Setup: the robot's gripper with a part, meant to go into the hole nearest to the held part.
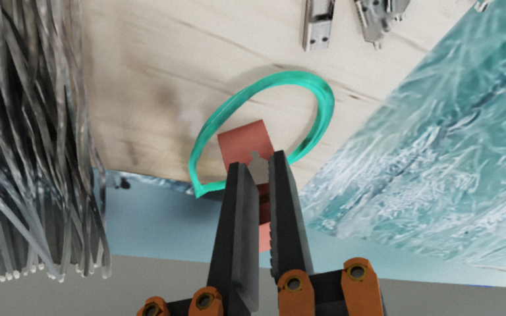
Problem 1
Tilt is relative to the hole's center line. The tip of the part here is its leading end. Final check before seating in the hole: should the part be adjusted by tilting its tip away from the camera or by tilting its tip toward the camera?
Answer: It should be adjusted by tilting its tip 18.2° away from the camera.

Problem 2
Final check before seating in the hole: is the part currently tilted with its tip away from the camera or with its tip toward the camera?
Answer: It is tilted with its tip 18.2° toward the camera.

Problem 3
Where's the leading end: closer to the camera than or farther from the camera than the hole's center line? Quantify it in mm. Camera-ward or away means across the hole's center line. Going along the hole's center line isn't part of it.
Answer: 2.0 mm closer

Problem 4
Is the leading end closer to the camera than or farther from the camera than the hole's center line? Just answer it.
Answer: closer

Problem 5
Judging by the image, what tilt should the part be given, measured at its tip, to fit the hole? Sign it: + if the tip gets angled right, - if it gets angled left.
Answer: -2.5°

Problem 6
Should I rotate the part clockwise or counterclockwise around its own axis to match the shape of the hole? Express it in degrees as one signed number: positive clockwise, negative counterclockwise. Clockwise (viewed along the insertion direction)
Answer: -17.3

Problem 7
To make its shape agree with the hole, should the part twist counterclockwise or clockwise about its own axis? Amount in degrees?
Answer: 17.3° counterclockwise

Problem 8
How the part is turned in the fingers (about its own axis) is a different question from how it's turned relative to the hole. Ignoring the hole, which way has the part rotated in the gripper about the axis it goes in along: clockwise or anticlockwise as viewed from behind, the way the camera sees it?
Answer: clockwise

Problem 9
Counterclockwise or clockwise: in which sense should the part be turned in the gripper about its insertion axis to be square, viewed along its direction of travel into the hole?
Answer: Counterclockwise

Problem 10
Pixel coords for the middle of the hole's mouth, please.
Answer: (266, 197)

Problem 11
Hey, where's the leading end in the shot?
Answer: (266, 185)

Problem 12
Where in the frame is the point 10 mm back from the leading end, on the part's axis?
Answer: (259, 169)

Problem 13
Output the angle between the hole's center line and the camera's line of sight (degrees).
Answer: 32.9

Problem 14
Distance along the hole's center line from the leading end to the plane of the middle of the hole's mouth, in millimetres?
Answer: 13.2 mm

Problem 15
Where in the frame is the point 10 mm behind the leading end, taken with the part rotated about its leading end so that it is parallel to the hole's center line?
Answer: (262, 173)
